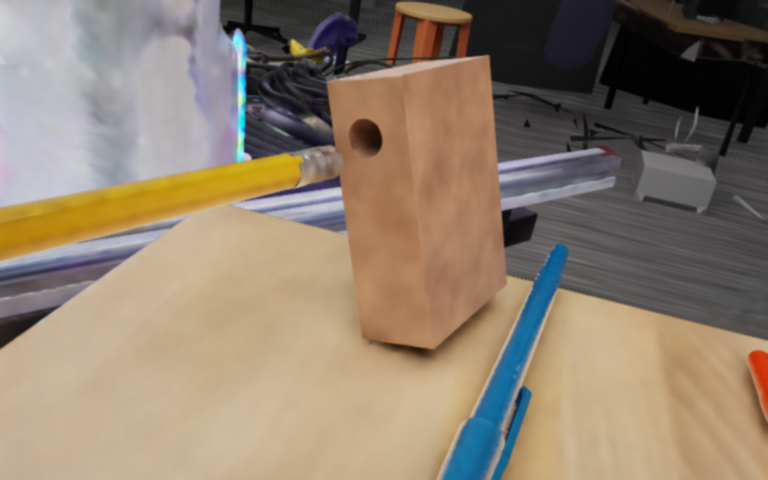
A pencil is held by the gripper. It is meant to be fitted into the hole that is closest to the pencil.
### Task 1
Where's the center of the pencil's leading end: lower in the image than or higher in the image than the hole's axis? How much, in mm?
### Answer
2.5 mm lower
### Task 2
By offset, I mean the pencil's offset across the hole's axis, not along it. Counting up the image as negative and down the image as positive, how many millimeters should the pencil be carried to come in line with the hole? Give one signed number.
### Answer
-2.5 mm
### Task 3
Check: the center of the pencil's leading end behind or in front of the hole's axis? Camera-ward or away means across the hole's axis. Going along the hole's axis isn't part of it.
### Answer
Behind
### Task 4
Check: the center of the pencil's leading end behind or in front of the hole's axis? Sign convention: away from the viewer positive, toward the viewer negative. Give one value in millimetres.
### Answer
4.7
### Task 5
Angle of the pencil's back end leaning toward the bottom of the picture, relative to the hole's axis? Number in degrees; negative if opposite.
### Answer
-4
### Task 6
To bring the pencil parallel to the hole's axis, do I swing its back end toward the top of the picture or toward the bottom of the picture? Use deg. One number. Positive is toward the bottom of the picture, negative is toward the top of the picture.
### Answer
4
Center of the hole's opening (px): [365, 138]
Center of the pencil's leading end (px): [329, 162]
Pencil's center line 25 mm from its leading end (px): [256, 178]
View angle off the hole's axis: 35°
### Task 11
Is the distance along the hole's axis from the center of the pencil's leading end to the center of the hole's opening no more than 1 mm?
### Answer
No
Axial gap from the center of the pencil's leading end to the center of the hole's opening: 10.0 mm
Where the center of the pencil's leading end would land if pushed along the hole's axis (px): [353, 153]
